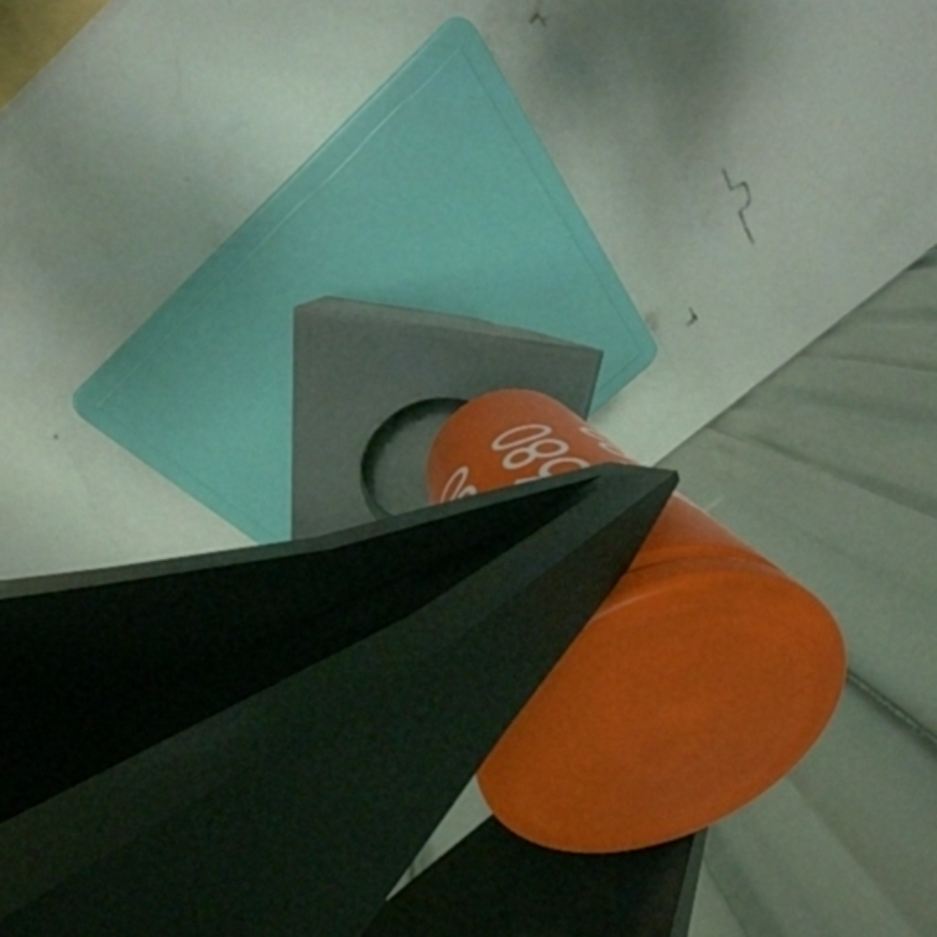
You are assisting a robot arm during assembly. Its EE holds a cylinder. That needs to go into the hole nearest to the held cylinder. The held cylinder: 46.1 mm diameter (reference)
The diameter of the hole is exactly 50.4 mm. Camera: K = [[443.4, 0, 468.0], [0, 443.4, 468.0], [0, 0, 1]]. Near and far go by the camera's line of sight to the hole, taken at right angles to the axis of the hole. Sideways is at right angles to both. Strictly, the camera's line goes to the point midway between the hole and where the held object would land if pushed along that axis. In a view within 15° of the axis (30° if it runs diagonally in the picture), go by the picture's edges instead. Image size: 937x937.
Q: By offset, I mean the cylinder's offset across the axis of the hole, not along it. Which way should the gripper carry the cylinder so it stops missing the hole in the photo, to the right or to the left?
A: It should carry it to the left.
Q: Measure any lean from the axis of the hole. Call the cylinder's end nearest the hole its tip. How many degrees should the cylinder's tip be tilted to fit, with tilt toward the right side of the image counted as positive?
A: -3°
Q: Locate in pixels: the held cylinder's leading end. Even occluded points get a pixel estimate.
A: (508, 469)
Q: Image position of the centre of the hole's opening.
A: (442, 476)
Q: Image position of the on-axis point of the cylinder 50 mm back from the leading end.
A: (574, 580)
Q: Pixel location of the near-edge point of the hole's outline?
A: (400, 409)
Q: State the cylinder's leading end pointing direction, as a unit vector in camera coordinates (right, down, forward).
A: [-0.16, -0.39, 0.91]
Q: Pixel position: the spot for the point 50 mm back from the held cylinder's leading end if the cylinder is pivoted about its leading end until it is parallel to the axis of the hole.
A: (591, 576)
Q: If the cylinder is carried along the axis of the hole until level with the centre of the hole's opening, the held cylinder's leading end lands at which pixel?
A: (491, 447)
